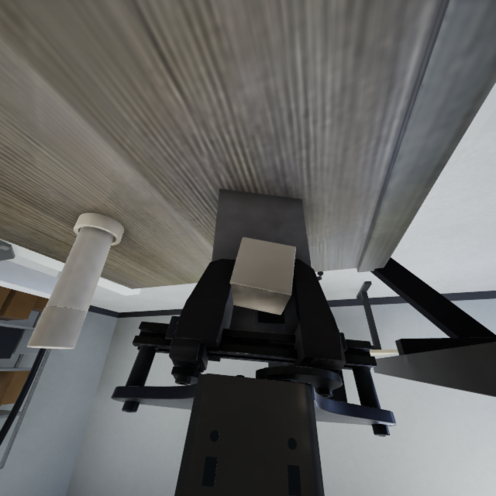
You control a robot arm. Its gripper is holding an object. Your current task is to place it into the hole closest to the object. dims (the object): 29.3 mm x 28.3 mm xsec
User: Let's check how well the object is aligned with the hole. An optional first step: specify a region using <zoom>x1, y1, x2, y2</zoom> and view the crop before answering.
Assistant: <zoom>170, 220, 340, 390</zoom>
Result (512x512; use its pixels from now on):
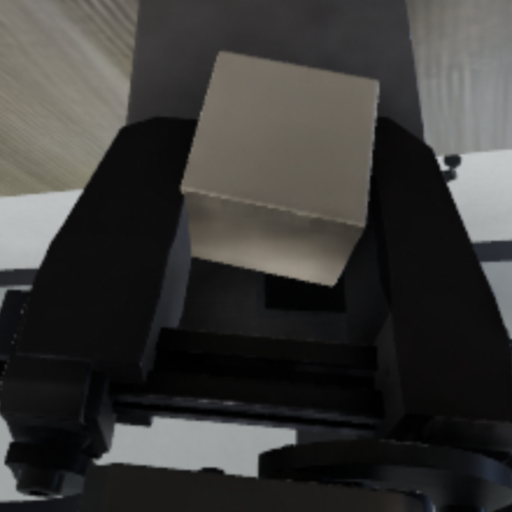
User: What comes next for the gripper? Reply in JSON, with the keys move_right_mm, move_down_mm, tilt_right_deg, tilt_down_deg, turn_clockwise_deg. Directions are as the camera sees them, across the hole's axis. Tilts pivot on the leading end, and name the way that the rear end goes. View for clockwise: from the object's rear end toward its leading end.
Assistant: {"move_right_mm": 16.5, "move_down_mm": 3.5, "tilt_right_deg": 7, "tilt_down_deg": 6, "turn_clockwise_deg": -11}
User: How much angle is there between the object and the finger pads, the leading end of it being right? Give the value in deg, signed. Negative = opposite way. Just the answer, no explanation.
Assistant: 0
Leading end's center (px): x=271, y=204
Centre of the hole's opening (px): x=337, y=236
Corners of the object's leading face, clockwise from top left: x=216, y=132, x=349, y=158, x=334, y=288, x=185, y=256
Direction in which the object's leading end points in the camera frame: [-0.04, 0.56, 0.83]
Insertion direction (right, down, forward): [-0.16, 0.47, 0.87]
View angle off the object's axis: 24°
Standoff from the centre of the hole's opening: 8.5 mm
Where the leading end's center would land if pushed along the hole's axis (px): x=263, y=217
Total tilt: 9°
